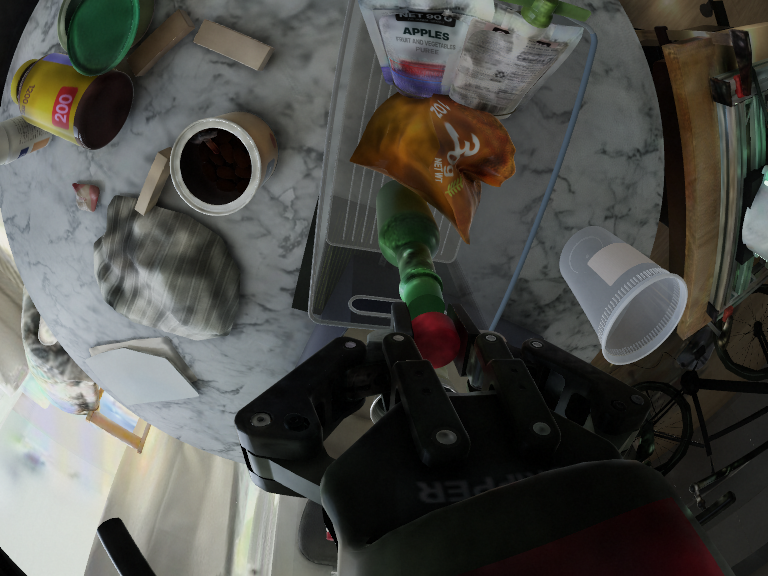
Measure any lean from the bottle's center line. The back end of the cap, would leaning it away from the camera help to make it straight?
Yes
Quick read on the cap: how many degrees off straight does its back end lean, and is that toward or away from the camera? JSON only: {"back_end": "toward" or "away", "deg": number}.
{"back_end": "toward", "deg": 6}
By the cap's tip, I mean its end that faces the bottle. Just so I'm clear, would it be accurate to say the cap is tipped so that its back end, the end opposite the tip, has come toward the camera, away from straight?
Yes
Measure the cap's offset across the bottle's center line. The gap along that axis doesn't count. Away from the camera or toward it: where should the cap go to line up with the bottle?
Away from it
